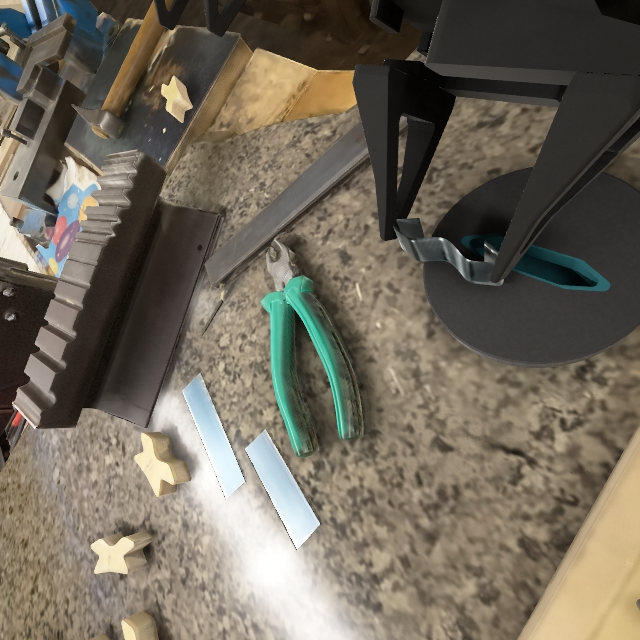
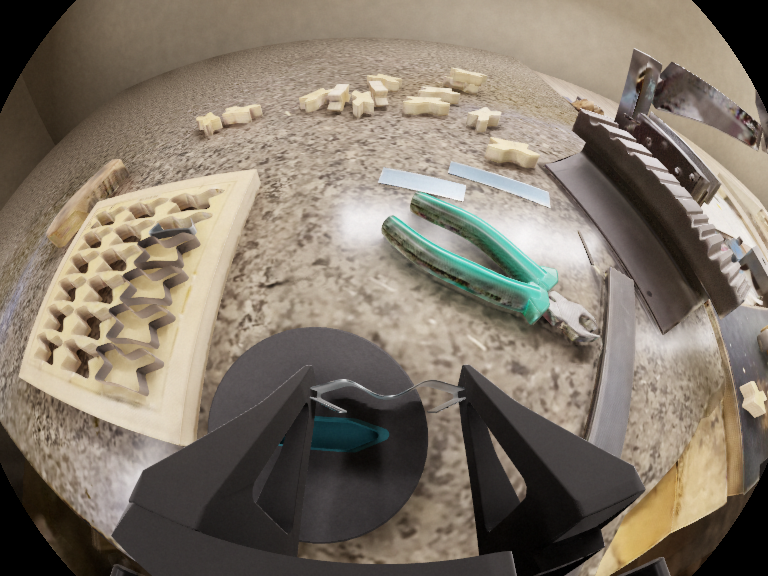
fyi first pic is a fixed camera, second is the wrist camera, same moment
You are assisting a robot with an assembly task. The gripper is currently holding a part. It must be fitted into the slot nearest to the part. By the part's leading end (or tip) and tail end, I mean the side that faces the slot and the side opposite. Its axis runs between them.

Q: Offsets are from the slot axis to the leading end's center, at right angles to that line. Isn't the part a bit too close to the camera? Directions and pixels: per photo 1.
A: No
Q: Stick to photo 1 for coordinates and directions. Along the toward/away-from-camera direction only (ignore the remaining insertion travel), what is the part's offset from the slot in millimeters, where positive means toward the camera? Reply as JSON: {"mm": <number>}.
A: {"mm": -9.8}
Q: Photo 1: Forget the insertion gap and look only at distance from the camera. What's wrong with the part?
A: Too far from the camera.
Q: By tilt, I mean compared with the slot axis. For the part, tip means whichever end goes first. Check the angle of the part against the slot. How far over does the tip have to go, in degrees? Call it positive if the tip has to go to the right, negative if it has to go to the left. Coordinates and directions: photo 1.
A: +7°
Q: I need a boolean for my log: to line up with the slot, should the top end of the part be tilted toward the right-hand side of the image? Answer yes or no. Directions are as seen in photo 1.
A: no
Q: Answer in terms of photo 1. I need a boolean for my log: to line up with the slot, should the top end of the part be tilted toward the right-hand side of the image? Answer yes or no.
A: no
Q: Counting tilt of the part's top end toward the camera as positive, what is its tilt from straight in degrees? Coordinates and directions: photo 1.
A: -5°
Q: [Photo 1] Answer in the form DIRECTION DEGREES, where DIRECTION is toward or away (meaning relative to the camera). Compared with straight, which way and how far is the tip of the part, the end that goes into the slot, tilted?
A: toward 5
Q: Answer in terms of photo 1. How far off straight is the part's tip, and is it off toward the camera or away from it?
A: 5°, toward the camera
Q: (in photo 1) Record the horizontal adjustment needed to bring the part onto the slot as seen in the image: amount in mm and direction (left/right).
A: 36.9 mm right
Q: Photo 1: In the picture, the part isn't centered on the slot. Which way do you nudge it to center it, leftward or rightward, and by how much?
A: Rightward, 36.9 mm
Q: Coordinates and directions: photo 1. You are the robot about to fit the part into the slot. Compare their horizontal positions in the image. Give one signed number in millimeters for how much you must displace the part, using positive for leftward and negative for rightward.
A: -36.9 mm
